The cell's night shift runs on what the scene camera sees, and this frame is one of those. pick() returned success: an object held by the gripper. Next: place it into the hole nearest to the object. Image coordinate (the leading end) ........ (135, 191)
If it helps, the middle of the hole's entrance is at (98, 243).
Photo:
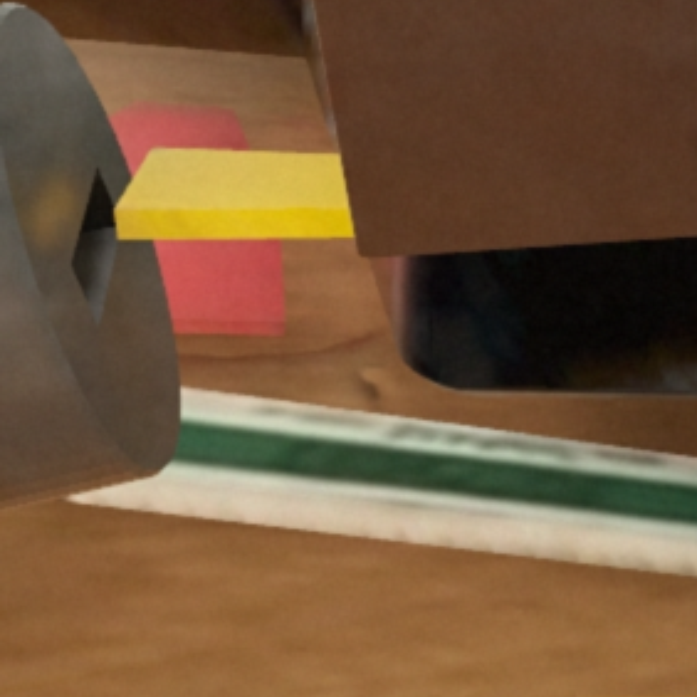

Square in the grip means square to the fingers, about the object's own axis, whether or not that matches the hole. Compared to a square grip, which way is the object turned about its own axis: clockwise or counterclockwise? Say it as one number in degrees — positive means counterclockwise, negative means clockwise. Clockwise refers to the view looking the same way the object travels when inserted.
-7
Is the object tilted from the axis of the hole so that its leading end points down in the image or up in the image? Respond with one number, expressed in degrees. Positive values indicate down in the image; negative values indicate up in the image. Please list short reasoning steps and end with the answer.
Leading end at (135, 191)
10 mm back along its center line: (265, 193)
If it were straight, that would be at (261, 166)
The difference has a component of 27.1 px down in the image
At about 12.26 px/mm, that's 27.1 / 12.26 = 2.2 mm
Its back end leans asin(2.2 / 10) = 13° that way, so its leading end points up in the image
=> -13
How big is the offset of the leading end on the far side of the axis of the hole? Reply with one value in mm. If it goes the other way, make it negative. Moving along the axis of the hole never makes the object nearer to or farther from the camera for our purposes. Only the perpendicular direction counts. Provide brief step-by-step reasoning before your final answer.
Leading end at (135, 191), hole at (98, 243)
Gap along the axis ≈ 4.3 mm
Pushed straight in, it lands at (80, 202)
Its miss has a component of 4.8 px towards the camera
Scale that way ≈ 3.2 px/mm
Offset = 4.8 / 3.2 = 1.5 mm
=> -1.5
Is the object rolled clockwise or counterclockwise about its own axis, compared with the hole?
clockwise
